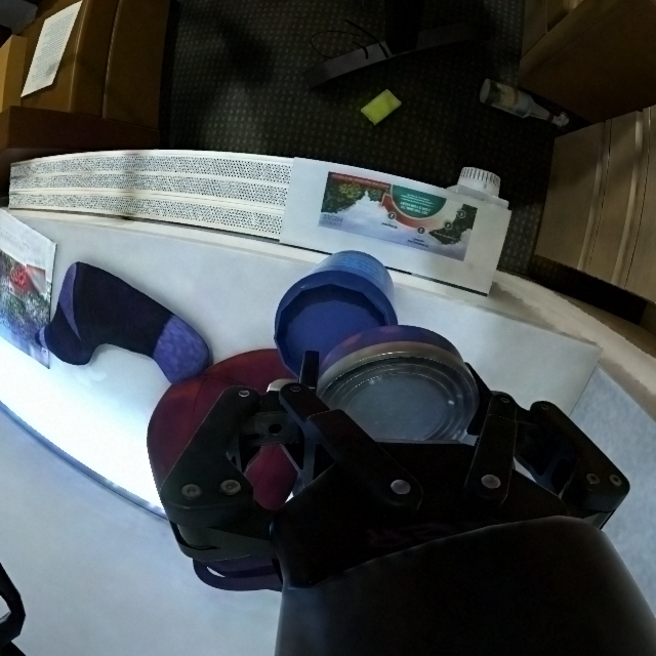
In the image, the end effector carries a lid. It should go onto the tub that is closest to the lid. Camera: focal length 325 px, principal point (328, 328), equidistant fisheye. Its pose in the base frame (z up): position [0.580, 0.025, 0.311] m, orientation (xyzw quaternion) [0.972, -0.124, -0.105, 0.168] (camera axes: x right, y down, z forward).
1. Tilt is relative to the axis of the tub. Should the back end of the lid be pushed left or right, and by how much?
Left, 8°
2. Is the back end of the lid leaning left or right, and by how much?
Right, 8°
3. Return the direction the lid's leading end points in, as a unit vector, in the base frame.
[-0.05, 0.22, -0.97]
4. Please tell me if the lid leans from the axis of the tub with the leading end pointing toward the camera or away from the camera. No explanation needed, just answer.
toward
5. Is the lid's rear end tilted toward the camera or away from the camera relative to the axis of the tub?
away
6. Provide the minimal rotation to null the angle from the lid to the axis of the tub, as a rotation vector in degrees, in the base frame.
[-13, -3, 0]
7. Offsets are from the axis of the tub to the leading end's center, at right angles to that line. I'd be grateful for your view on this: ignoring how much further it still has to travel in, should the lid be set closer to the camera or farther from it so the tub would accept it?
closer
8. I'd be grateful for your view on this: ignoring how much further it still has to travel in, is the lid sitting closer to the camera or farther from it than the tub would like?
farther
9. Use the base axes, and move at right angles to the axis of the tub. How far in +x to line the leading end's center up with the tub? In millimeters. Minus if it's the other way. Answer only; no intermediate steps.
-28.7
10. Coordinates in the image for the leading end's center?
(391, 390)
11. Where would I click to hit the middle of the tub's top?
(331, 340)
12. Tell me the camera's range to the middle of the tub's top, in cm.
17.7 cm
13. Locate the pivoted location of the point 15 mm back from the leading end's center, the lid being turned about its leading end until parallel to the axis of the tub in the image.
(391, 408)
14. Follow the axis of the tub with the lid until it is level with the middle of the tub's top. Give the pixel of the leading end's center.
(390, 363)
